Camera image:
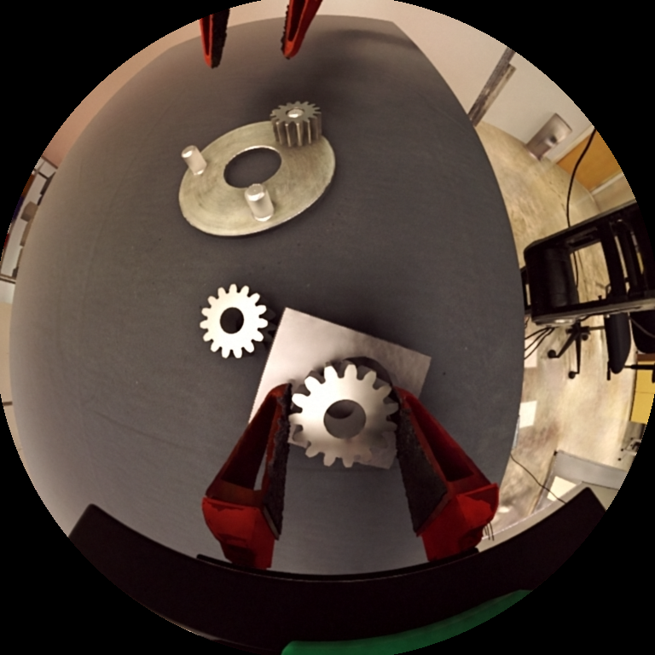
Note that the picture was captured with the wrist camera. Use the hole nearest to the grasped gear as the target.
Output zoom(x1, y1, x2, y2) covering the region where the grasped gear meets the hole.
zoom(200, 290, 420, 510)
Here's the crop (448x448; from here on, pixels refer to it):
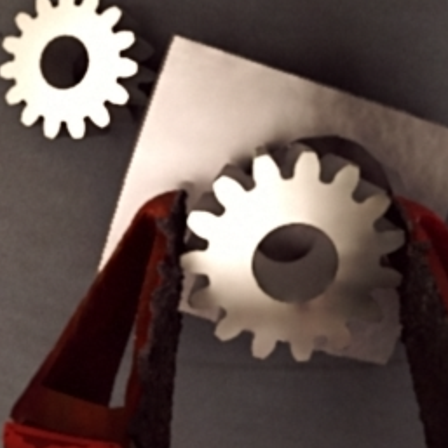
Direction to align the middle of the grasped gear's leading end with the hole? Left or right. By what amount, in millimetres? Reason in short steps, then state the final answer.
Leading end at (285, 231), hole at (325, 223)
Gap along the axis ≈ 2.5 mm
Pushed straight in, it lands at (284, 229)
Its miss has a component of 40.9 px left
Scale that way ≈ 4.16 px/mm
Offset = 40.9 / 4.16 = 9.8 mm
Final answer: 9.8 mm right
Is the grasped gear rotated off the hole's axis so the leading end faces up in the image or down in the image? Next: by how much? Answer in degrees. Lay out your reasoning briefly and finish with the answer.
Leading end at (285, 231)
20 mm back along its center line: (292, 255)
If it were straight, that would be at (292, 256)
The difference has a component of 0.9 px up in the image
At about 4.85 px/mm, that's 0.9 / 4.85 = 0.2 mm
Its tail end leans asin(0.2 / 20) = 1° that way, so its leading end points down in the image
Final answer: 1° down
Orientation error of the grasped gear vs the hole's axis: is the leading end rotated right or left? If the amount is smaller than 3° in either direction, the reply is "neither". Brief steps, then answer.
Leading end at (285, 231)
20 mm back along its center line: (292, 255)
If it were straight, that would be at (292, 256)
The difference has a component of 0.1 px right
At about 5.2 px/mm, that's 0.1 / 5.2 = 0.0 mm
Its tail end leans asin(0.0 / 20) = 0° that way
Final answer: neither
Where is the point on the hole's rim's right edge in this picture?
(411, 219)
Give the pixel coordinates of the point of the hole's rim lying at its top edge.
(326, 134)
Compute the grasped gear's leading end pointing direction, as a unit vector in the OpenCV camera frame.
[-0.01, 0.09, 1.00]
